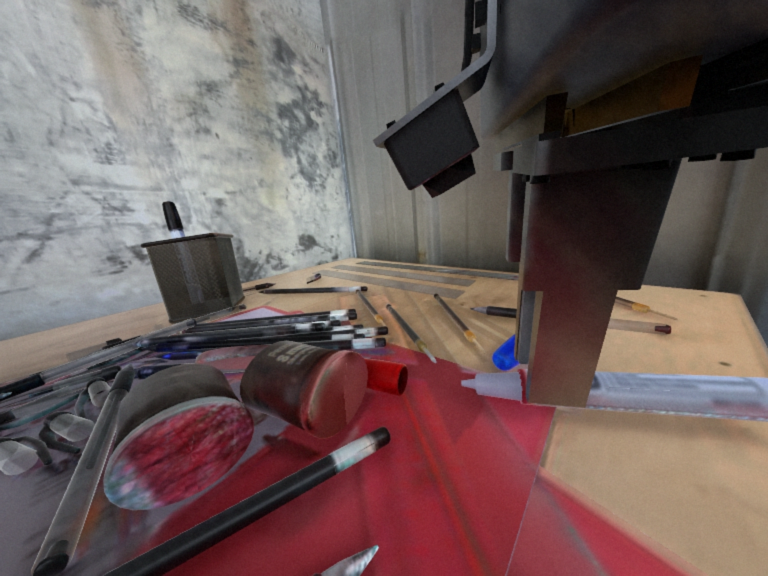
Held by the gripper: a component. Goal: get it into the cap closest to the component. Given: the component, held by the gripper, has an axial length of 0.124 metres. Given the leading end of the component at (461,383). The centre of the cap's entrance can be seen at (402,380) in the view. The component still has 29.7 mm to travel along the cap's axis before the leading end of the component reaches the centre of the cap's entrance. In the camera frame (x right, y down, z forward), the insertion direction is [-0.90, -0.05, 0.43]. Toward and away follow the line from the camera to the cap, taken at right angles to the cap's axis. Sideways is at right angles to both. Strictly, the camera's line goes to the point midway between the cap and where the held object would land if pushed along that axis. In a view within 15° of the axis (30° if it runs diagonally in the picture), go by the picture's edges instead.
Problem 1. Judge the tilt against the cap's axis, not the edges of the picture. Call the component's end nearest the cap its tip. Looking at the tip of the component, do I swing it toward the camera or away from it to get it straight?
Away
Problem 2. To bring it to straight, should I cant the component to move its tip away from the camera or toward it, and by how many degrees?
Tip away from the camera, 4°
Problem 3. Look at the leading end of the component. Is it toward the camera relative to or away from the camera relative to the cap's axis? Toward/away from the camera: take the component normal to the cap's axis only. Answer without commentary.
Toward
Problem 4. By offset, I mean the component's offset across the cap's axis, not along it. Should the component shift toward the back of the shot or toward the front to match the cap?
Toward the back
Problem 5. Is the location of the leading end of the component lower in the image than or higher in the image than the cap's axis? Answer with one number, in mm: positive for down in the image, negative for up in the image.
-4.1
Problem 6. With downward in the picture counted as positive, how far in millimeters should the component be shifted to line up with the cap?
+4.1 mm
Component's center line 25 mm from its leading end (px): (521,386)
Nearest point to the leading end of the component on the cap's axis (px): (461,392)
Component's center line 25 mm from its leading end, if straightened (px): (521,395)
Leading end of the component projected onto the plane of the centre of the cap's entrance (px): (402,371)
